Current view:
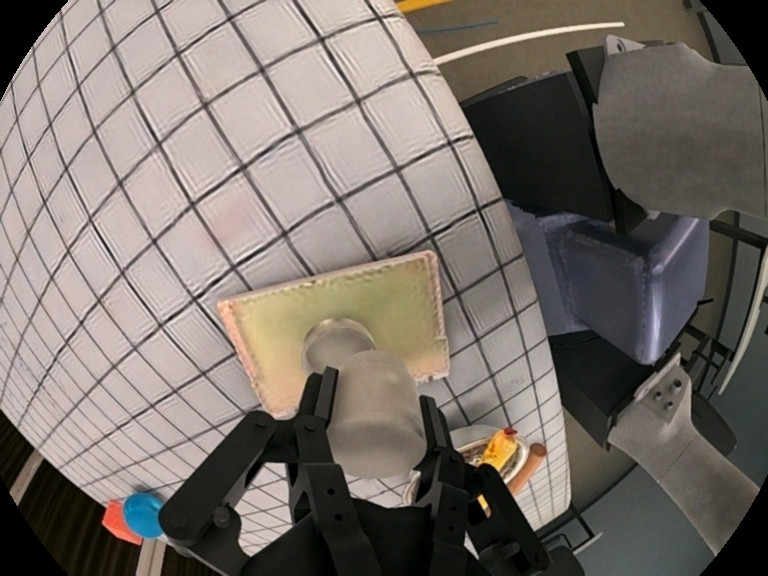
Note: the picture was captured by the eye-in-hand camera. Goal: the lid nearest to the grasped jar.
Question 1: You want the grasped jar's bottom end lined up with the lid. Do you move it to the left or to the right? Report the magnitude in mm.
left, 17.5 mm
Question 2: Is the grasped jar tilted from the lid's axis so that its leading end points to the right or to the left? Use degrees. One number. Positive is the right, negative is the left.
9.9
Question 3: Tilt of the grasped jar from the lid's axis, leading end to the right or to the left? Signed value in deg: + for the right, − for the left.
9.9
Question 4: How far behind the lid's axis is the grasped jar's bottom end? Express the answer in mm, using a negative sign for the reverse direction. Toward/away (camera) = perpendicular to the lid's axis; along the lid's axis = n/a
7.0
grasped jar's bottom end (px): (373, 379)
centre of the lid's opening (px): (339, 361)
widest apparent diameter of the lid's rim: 70 px
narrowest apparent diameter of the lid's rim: 56 px
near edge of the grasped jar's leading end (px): (368, 350)
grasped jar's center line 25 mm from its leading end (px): (373, 410)
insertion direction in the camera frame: [-0.20, -0.36, 0.91]
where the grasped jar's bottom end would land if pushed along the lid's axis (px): (369, 364)
